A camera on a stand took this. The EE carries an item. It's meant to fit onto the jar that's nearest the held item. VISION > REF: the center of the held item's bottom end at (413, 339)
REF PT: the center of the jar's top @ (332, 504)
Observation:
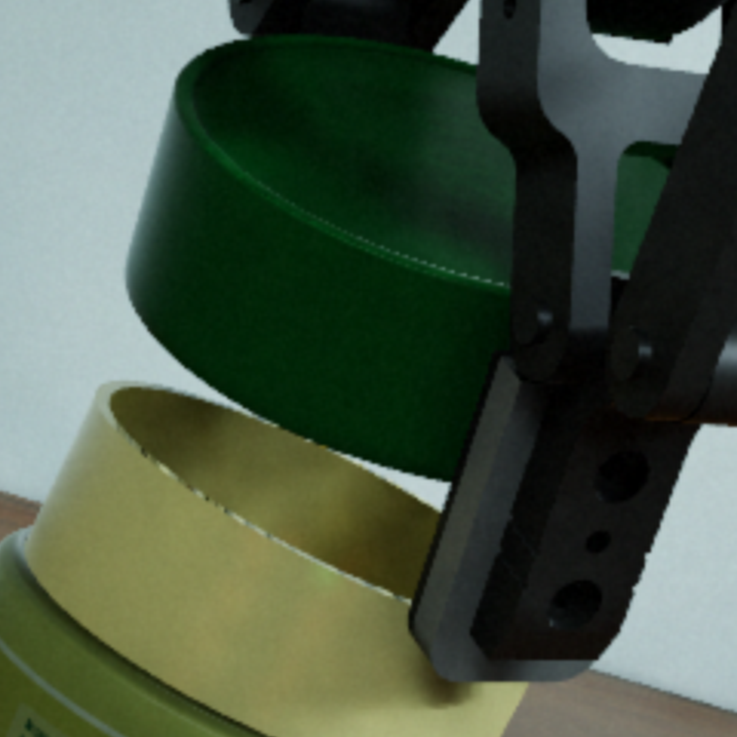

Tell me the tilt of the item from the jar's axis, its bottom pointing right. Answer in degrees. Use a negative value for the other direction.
9
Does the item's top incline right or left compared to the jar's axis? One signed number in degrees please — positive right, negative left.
-9
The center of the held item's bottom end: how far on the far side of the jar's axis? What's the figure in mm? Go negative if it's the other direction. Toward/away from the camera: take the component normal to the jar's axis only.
-0.3
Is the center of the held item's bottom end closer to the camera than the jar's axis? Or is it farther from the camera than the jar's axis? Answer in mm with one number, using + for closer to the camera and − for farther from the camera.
0.3
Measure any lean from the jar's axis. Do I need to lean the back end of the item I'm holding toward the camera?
No.
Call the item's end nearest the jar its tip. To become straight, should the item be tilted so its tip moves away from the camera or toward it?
It should be tilted so its tip moves toward the camera.
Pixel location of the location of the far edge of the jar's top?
(355, 460)
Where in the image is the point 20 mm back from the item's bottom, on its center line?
(459, 182)
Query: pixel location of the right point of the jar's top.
(563, 622)
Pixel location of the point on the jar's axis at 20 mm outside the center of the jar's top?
(407, 355)
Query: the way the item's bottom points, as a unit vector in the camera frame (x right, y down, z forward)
[-0.29, 0.79, 0.54]
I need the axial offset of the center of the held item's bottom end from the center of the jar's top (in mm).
22.1 mm
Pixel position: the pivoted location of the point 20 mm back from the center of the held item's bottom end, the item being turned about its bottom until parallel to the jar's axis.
(490, 183)
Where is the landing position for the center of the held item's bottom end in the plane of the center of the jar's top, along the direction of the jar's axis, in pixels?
(330, 504)
